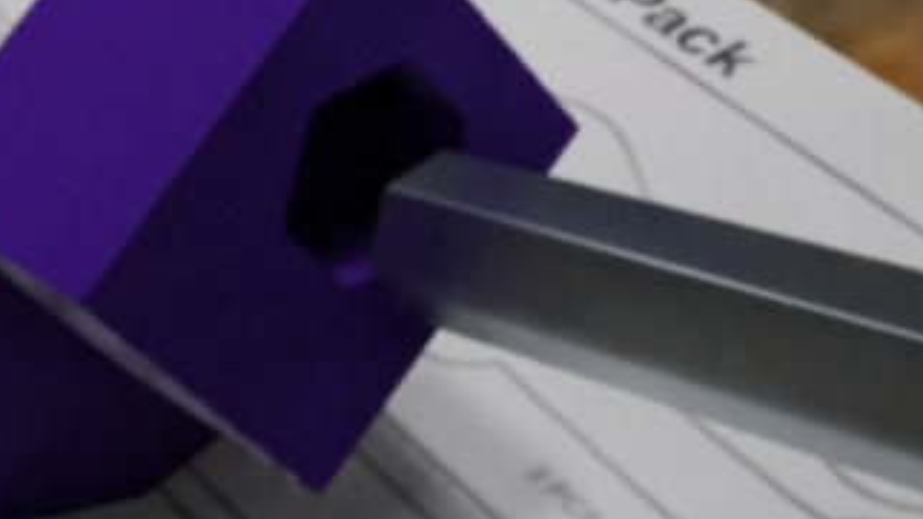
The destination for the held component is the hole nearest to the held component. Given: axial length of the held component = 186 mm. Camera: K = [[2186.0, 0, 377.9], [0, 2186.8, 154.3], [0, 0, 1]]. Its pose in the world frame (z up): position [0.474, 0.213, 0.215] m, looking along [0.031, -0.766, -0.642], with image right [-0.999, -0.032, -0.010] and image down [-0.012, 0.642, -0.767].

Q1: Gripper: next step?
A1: Swing the held component's rear end 6.2° down in the image, pivoting on its leading end. Move the held component 3.5 mm up in the image and 6.1 mm towards the camera. Then slide it straight in.
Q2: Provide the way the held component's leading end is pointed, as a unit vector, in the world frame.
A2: [0.69, -0.65, -0.32]
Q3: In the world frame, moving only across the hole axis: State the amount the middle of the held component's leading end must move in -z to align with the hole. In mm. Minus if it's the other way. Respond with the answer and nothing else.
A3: -6.5
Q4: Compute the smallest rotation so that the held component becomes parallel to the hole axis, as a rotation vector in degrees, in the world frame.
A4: [-4, -2, -5]
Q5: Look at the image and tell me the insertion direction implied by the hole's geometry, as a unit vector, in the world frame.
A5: [0.64, -0.72, -0.26]
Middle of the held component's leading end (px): [430, 234]
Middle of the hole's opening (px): [377, 173]
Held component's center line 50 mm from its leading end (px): [820, 351]
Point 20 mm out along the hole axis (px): [505, 231]
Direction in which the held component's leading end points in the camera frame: [-0.67, -0.18, 0.72]
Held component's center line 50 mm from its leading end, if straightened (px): [793, 407]
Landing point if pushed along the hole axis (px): [402, 221]
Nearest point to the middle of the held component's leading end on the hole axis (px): [405, 186]
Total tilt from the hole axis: 6.3°
